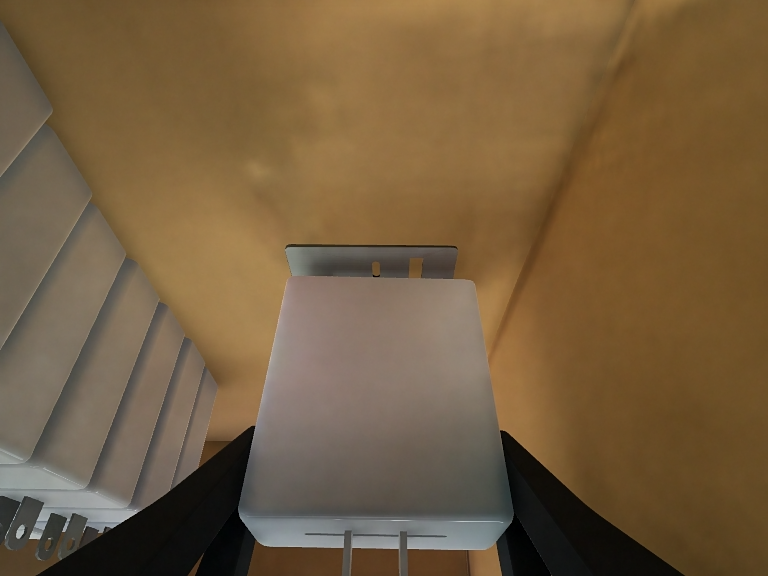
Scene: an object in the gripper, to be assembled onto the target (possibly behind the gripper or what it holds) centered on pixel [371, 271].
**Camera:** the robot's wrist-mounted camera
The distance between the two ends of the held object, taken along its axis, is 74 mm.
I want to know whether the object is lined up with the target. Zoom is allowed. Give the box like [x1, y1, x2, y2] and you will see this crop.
[100, 106, 570, 576]
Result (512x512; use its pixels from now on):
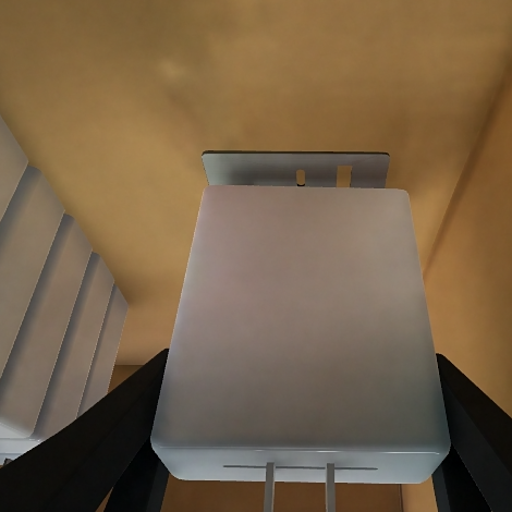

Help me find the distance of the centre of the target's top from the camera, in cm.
14.0 cm

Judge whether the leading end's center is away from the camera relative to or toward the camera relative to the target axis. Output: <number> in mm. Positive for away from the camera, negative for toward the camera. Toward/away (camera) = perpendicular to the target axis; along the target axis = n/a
2.7

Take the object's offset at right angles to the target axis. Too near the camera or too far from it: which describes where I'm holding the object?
Too far from it.

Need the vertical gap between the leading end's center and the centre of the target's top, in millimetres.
11.0 mm

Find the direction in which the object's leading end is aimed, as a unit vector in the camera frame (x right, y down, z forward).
[0.01, -0.74, 0.67]

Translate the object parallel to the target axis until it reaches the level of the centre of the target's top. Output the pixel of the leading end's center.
[306, 186]

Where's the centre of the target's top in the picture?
[296, 180]

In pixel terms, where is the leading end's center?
[305, 218]

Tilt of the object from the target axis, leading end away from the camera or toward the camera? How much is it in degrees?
Away, 5 degrees

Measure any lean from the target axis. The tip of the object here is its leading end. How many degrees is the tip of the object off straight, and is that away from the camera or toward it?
5°, away from the camera
